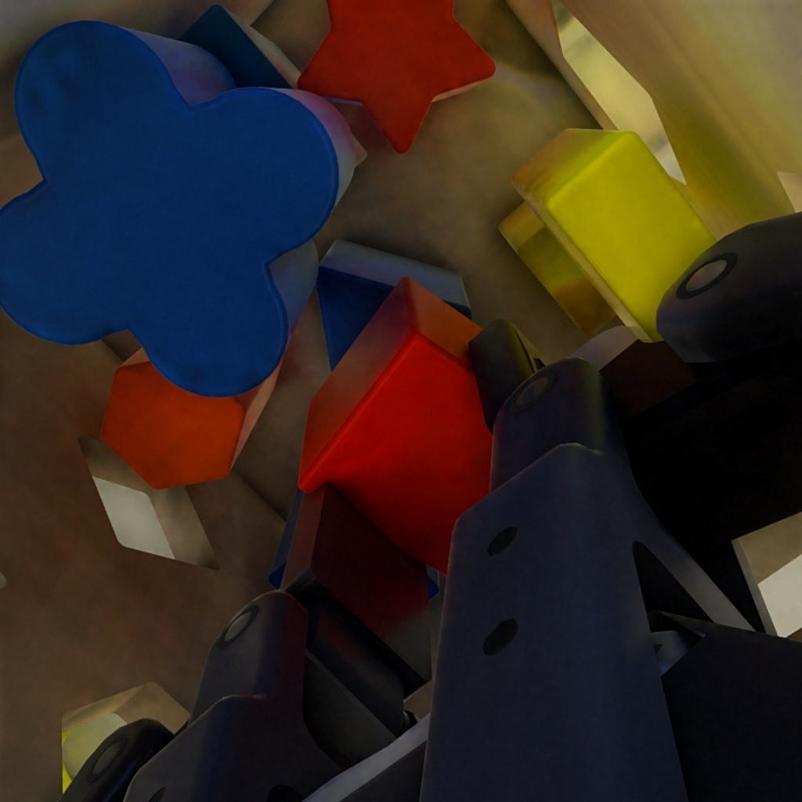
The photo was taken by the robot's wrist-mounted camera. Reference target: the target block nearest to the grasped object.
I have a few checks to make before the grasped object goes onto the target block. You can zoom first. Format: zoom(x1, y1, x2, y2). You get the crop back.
zoom(140, 170, 550, 580)
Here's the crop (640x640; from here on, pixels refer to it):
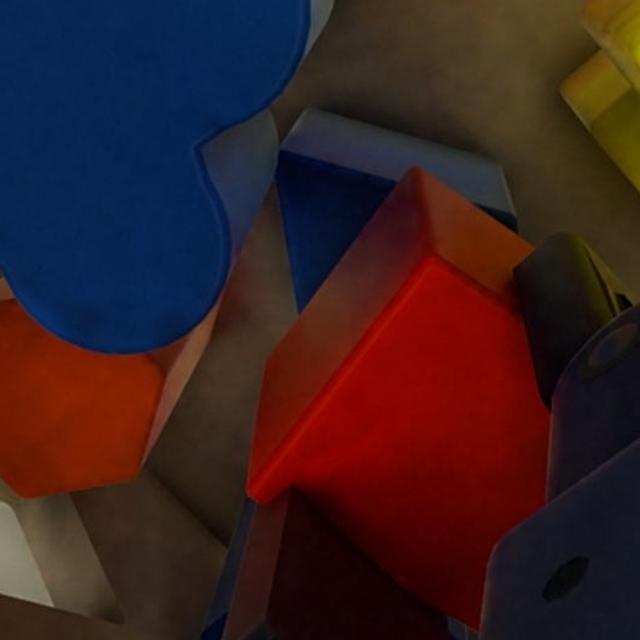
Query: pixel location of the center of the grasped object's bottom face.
(444, 339)
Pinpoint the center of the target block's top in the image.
(416, 306)
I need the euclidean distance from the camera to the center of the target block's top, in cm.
16.0 cm
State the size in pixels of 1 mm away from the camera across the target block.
7.8
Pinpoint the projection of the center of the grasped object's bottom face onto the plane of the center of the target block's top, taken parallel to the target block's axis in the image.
(443, 306)
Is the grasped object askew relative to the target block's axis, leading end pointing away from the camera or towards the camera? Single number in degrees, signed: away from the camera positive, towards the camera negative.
-2
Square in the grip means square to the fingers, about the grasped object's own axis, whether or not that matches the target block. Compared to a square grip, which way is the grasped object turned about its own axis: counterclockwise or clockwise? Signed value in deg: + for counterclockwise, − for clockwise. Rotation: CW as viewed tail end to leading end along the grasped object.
13
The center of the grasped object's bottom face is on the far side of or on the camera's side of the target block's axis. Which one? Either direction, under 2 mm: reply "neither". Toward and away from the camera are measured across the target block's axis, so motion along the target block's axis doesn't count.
neither
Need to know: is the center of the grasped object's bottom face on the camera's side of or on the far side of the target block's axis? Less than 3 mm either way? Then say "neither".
neither
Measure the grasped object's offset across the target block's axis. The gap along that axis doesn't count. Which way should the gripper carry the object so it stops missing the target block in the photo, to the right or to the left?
It should carry it to the left.
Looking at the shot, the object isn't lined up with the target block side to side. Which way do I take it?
Left
